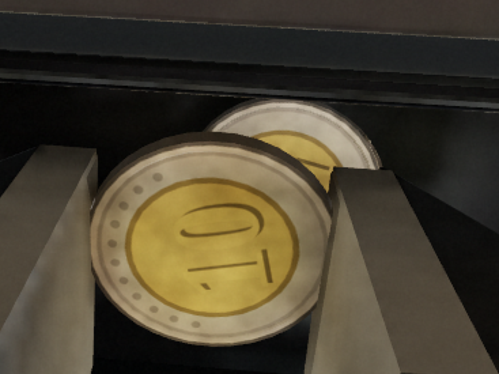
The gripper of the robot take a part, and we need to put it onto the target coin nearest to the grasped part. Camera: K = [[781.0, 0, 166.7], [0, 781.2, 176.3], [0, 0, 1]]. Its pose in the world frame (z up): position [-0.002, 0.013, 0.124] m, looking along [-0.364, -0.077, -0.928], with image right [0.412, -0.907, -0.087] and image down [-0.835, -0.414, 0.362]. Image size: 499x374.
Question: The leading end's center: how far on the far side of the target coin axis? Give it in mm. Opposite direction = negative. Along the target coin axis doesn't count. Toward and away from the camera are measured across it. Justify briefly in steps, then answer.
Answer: Leading end at [212, 241], target coin at [279, 195]
Gap along the axis ≈ 22.5 mm
Pushed straight on, it lands at [217, 167]
Its miss has a component of 29.6 px nearer to the camera
Scale that way ≈ 6.93 px/mm
Offset = 29.6 / 6.93 = 4.3 mm
So: -4.3
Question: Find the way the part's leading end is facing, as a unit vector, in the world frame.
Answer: [0.17, 0.07, -0.98]
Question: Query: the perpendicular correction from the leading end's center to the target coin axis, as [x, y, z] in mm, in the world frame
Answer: [0.1, -9.2, 0.0]
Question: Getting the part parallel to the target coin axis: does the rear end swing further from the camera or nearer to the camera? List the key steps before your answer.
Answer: If it were straight, the part would be seen about 26° from end-on
It's seen about 37° from end-on
Its rear end leans 37 - 26 = 11° further from the camera, so its leading end points nearer to the camera
So: nearer
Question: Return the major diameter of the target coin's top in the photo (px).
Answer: 200 px
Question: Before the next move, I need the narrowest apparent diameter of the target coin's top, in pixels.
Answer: 182 px
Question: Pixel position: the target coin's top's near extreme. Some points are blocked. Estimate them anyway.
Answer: [278, 98]
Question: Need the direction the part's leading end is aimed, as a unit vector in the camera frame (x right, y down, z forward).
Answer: [0.09, -0.53, 0.84]
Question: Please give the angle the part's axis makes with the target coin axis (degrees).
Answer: 11°
